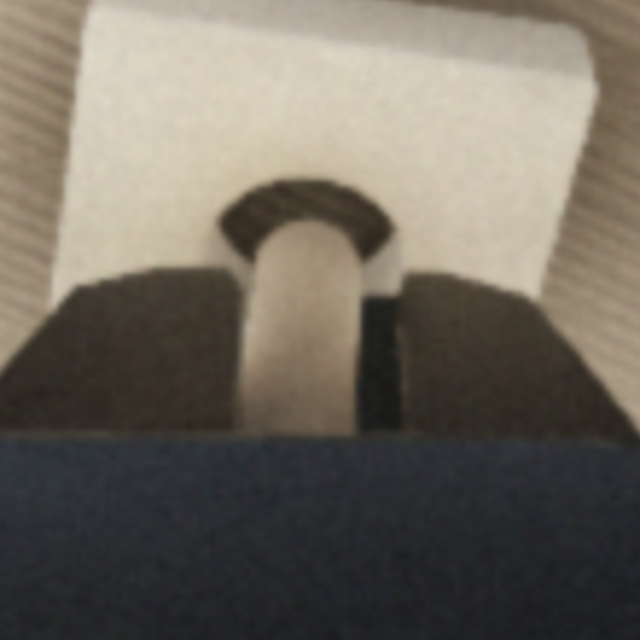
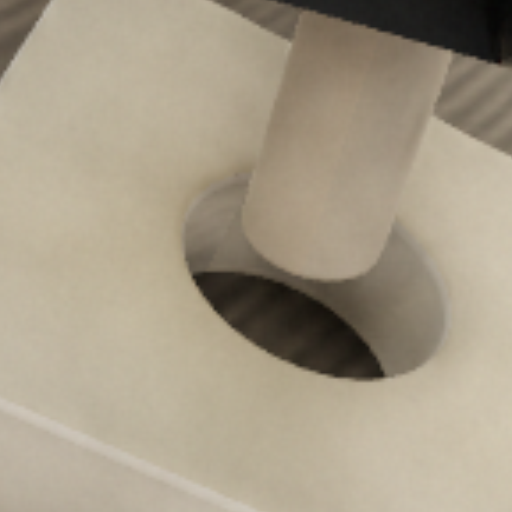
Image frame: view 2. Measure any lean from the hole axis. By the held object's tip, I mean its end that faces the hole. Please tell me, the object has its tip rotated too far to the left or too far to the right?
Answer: Too far to the right.
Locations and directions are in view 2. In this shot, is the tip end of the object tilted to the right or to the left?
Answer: It's tilted to the right.
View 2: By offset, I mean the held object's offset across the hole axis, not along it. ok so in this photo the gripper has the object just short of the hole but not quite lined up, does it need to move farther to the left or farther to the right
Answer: farther to the right
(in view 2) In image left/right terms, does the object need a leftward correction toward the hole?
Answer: No
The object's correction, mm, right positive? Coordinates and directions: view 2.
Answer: 1.6 mm
